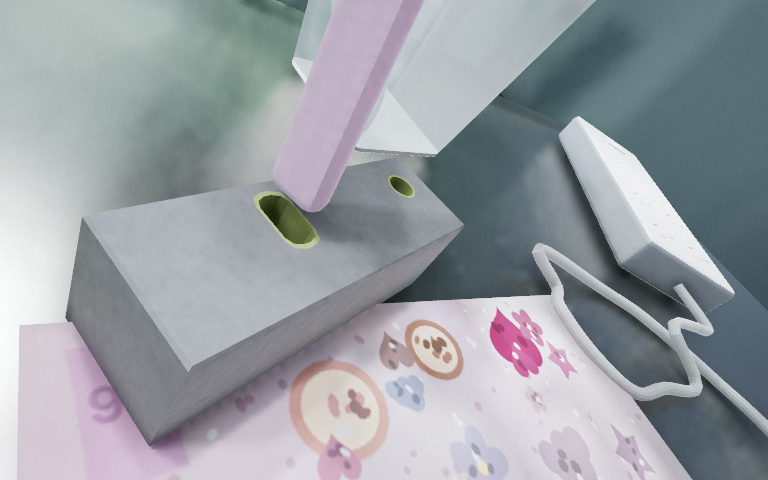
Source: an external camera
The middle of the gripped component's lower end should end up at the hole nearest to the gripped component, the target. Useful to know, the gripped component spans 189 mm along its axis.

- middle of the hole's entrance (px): (287, 218)
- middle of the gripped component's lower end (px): (296, 197)
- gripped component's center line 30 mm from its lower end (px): (345, 77)
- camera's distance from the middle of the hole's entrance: 10.7 cm
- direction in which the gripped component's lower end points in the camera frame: [-0.43, 0.74, 0.51]
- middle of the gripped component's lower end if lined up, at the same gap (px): (295, 204)
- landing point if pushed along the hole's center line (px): (288, 211)
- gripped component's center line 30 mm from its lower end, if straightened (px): (356, 89)
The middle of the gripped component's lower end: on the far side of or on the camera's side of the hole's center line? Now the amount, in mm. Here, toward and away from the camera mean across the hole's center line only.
far side, 2.7 mm
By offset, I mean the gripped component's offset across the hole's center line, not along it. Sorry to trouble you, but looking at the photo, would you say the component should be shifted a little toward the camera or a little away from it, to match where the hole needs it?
toward
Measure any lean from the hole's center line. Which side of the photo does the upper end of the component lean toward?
The left.
